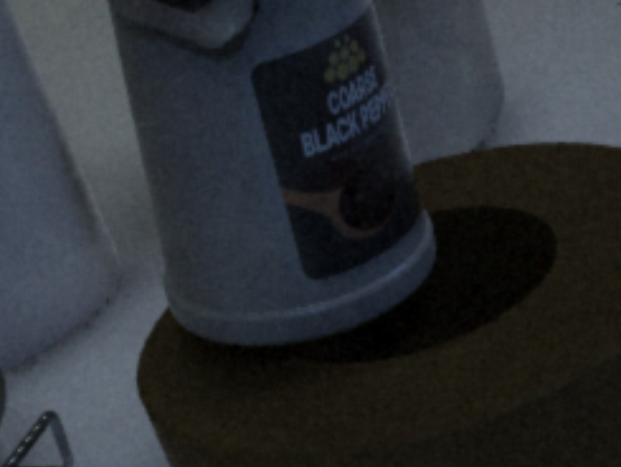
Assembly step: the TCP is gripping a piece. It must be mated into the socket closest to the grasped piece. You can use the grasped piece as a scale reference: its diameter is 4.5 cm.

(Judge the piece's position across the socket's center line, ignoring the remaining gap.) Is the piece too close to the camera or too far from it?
Too far
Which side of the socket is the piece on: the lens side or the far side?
the far side
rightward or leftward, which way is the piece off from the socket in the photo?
leftward
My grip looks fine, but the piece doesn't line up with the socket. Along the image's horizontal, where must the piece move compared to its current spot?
To the right of it.
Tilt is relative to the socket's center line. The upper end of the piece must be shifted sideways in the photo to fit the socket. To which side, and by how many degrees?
Left, 7°
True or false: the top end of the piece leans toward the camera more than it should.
True
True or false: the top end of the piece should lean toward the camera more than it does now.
False
